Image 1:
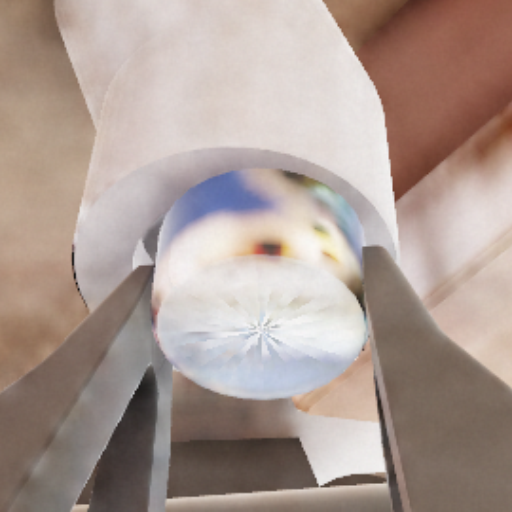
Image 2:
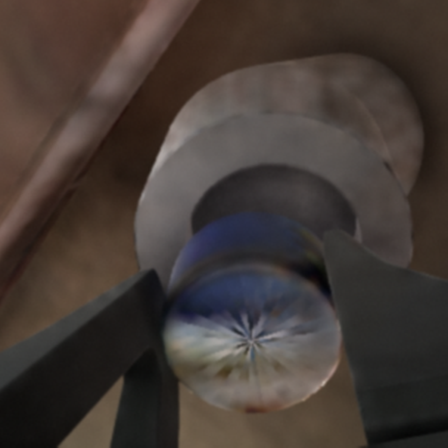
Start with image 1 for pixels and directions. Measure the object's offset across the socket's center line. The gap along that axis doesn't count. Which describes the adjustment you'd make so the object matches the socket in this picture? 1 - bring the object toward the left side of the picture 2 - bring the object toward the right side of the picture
1
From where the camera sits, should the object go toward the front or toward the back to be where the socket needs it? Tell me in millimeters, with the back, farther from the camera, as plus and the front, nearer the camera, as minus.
+7.3 mm
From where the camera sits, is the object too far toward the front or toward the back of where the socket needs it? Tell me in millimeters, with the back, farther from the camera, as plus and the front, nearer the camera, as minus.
-7.3 mm
